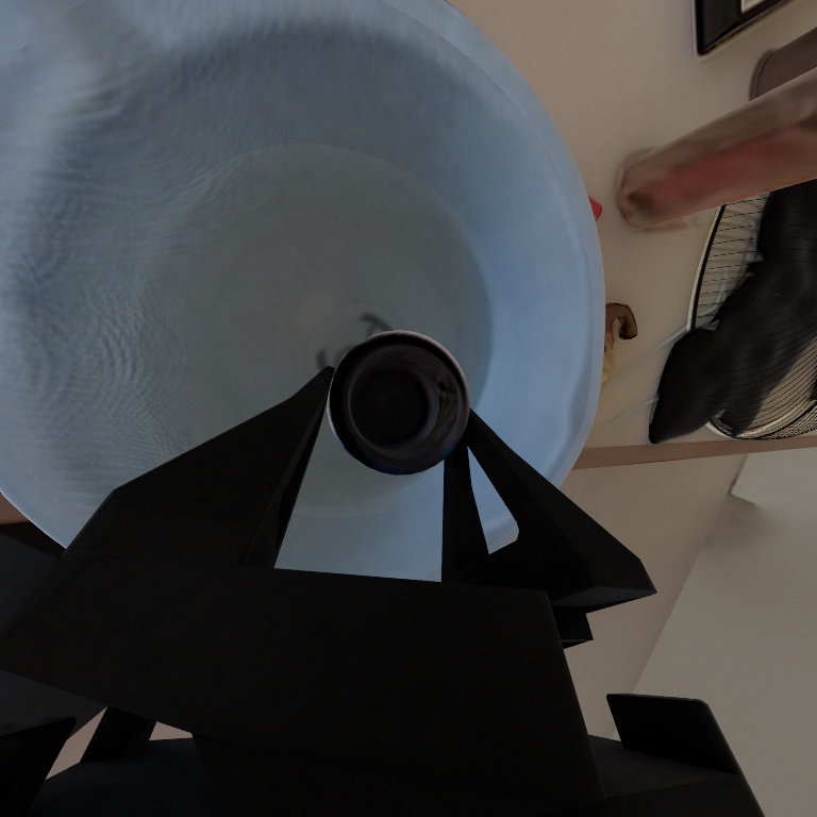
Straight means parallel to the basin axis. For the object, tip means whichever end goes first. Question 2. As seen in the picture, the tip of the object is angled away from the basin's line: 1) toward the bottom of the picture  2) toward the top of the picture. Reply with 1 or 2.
1

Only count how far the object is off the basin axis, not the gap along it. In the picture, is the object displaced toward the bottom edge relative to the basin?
Yes

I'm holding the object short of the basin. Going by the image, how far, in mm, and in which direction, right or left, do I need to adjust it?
3 mm, left

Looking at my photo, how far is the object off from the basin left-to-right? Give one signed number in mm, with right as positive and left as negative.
+3 mm
